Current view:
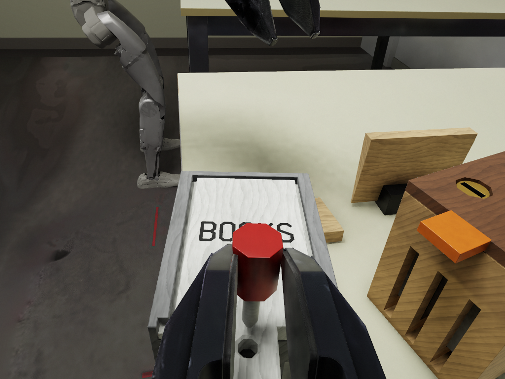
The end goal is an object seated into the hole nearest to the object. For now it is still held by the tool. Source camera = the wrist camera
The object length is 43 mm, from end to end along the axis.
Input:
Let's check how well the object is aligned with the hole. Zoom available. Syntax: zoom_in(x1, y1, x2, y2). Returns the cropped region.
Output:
zoom_in(170, 250, 290, 370)
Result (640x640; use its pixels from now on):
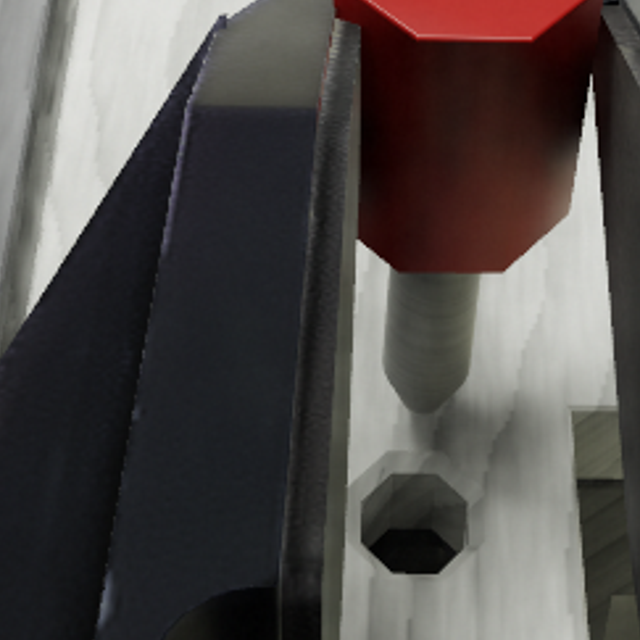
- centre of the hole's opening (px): (415,514)
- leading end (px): (422,396)
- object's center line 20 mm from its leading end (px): (441,207)
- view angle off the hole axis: 30°
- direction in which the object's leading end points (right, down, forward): [-0.06, 0.81, 0.59]
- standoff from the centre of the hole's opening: 2 mm
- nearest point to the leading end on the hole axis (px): (416,495)
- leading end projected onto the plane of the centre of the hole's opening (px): (421,415)

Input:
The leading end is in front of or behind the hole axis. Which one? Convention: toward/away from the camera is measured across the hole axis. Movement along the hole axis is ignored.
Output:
behind

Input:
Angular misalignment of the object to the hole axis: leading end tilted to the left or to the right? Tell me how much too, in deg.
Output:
1° left

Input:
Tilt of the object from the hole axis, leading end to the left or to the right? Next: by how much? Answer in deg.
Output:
1° left
